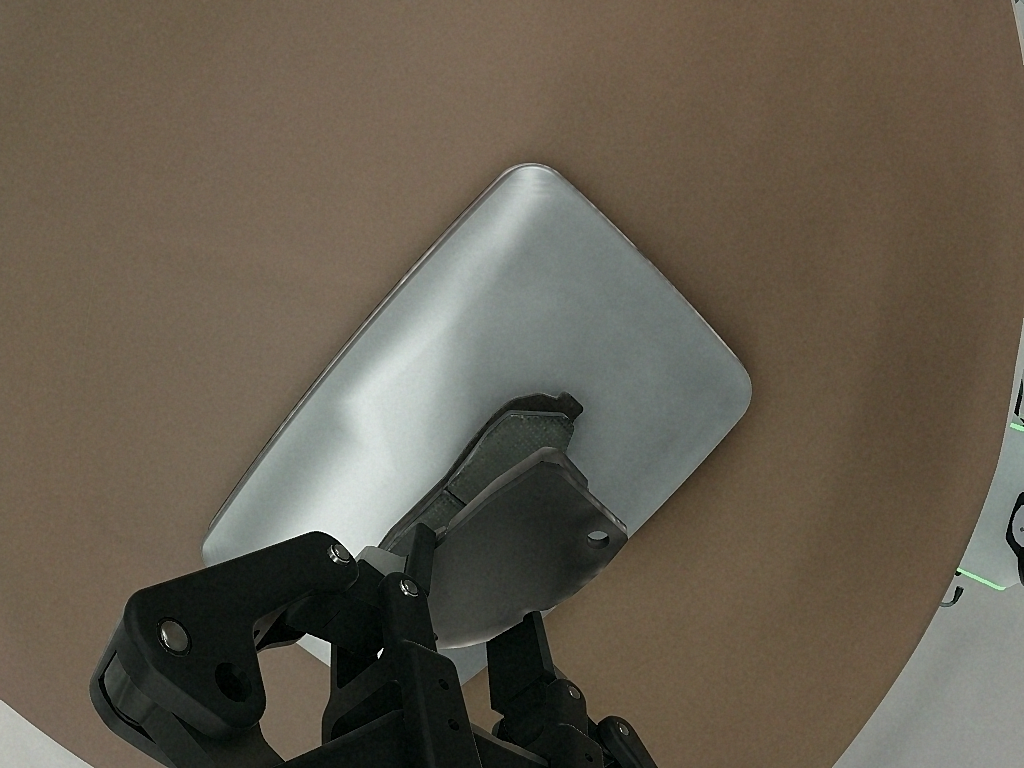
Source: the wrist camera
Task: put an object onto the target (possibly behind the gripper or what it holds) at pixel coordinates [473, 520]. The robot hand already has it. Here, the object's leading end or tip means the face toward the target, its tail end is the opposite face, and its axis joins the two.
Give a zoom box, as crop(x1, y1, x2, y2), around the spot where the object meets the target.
crop(250, 318, 700, 768)
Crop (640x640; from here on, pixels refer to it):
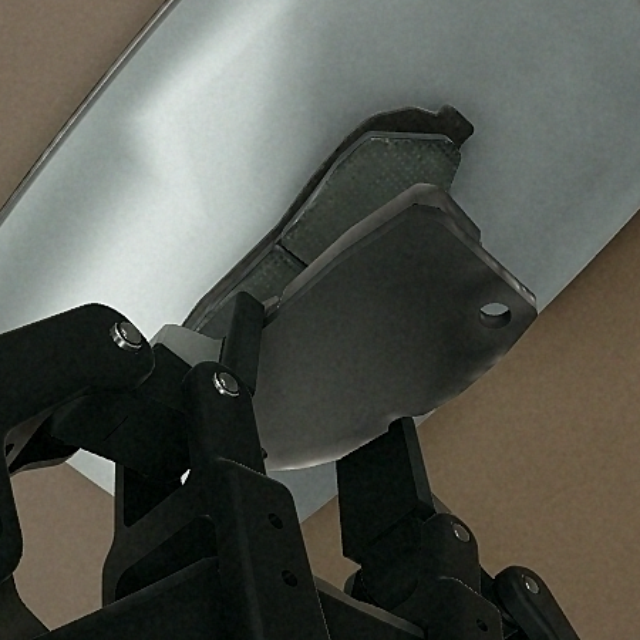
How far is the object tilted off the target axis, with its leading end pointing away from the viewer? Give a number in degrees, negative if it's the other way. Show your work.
Leading end at [319, 316]
10 mm back along its center line: [309, 345]
If it were straight, that would be at [318, 337]
The difference has a component of 9.7 px away from the viewer
At about 4.03 px/mm, that's 9.7 / 4.03 = 2.4 mm
Its tail end leans asin(2.4 / 10) = 14° that way, so its leading end points toward the viewer
Answer: -14
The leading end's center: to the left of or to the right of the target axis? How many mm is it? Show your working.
Leading end at [319, 316], target at [317, 288]
Gap along the axis ≈ 25.9 mm
Pushed straight on, it lands at [319, 272]
Its miss has a component of 1.6 px to the right
Scale that way ≈ 3.83 px/mm
Offset = 1.6 / 3.83 = 0.4 mm
Answer: 0.4 mm right
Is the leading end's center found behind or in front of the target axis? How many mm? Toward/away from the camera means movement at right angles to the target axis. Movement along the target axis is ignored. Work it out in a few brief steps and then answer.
Leading end at [319, 316], target at [317, 288]
Gap along the axis ≈ 25.9 mm
Pushed straight on, it lands at [319, 272]
Its miss has a component of 16.4 px toward the viewer
Scale that way ≈ 3.47 px/mm
Offset = 16.4 / 3.47 = 4.7 mm
Answer: 4.7 mm in front
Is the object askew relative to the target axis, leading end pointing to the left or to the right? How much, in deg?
11° right
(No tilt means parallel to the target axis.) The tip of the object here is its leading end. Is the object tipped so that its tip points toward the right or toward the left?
Its tip points toward the right.
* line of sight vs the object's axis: 42°
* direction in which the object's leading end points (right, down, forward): [0.14, -0.37, 0.92]
